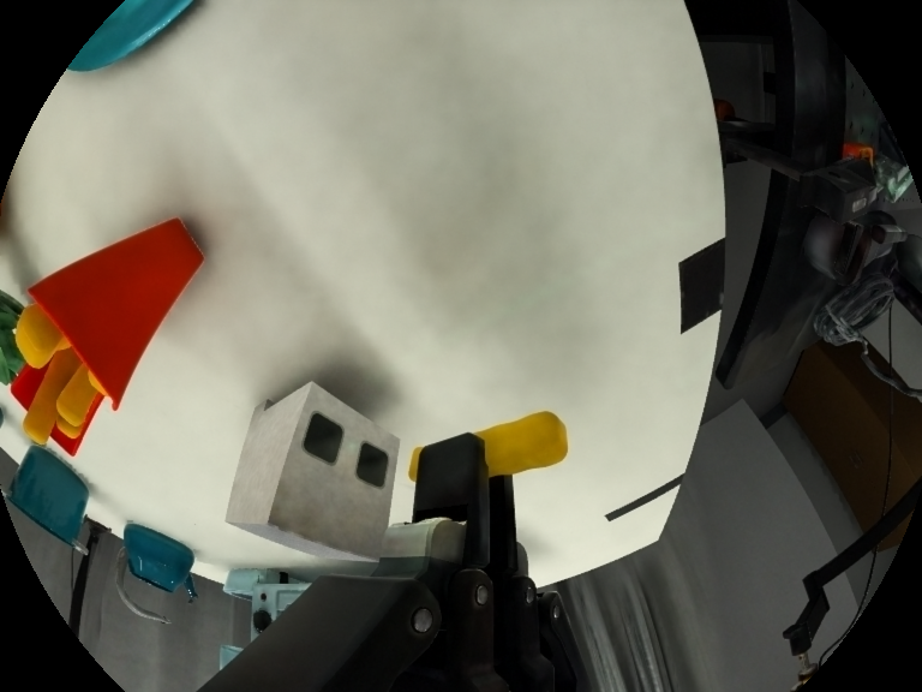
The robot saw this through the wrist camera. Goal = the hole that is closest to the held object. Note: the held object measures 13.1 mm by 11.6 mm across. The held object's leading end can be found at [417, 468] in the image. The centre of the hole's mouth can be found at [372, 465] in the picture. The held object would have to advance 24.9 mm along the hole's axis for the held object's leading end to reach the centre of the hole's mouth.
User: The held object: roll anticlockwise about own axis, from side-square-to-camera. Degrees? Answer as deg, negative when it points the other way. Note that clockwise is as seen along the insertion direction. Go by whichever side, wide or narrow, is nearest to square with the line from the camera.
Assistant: -30

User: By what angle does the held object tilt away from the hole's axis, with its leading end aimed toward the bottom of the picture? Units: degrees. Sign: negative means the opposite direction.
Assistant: -2

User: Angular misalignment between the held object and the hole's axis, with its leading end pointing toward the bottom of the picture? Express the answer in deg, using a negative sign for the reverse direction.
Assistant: -2

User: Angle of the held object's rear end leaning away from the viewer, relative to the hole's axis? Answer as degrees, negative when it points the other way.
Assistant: -3

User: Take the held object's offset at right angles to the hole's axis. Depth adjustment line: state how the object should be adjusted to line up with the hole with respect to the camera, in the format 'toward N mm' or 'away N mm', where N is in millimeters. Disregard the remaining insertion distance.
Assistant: away 3.2 mm

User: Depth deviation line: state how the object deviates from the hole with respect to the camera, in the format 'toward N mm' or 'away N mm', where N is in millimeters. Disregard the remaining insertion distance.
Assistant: toward 3.2 mm

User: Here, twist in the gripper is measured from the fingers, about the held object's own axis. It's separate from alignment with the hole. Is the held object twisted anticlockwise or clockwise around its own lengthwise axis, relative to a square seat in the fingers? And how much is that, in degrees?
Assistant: Clockwise, 2°

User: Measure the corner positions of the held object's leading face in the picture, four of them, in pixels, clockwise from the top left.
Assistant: [410, 448], [429, 459], [424, 489], [404, 478]

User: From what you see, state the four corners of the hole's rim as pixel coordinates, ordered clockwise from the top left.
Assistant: [363, 439], [388, 454], [383, 489], [355, 476]

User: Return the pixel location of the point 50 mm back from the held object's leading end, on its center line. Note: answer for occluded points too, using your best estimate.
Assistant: [554, 436]

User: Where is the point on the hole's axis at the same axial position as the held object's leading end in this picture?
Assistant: [419, 452]

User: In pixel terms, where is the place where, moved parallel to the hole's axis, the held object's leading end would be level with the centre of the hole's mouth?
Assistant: [370, 479]

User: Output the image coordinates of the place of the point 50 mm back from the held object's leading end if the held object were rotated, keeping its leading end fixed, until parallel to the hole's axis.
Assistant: [555, 428]

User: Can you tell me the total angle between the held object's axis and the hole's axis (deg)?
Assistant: 3°
